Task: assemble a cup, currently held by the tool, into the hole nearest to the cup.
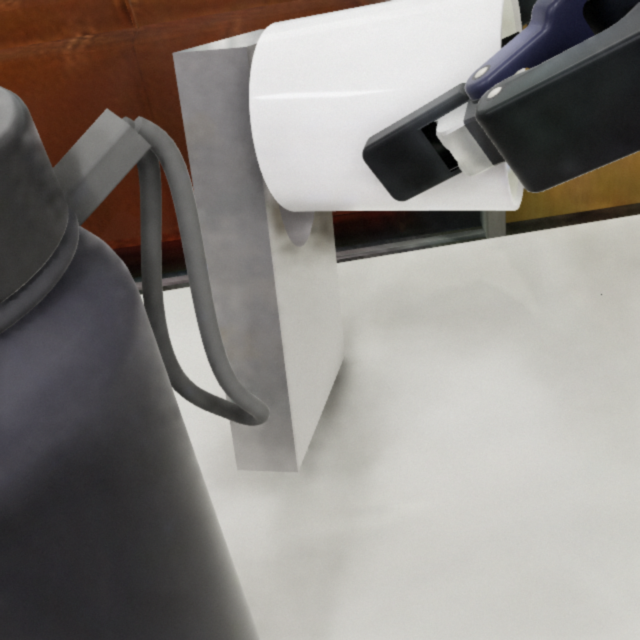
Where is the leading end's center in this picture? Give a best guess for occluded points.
(286, 119)
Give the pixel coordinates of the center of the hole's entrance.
(297, 159)
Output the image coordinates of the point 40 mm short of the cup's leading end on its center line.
(395, 109)
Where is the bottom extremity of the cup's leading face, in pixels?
(294, 211)
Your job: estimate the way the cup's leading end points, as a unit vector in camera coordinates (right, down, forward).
[-0.94, 0.00, 0.34]
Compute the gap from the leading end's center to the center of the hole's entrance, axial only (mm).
6.3 mm
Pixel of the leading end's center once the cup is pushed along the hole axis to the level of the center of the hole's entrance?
(269, 120)
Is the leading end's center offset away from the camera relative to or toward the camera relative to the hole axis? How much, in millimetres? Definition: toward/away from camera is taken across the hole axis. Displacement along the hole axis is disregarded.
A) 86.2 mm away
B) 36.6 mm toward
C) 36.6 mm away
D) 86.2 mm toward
B
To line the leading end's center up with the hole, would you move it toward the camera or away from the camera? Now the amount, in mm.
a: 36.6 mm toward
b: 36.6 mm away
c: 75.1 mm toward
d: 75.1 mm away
b
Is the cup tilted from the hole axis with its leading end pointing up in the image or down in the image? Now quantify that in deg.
down, 1°
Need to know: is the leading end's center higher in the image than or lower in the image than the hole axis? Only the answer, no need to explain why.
higher
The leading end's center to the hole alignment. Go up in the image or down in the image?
down
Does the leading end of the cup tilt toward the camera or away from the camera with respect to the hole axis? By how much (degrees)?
away, 7°
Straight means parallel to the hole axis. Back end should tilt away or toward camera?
away
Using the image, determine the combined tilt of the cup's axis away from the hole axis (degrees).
7°
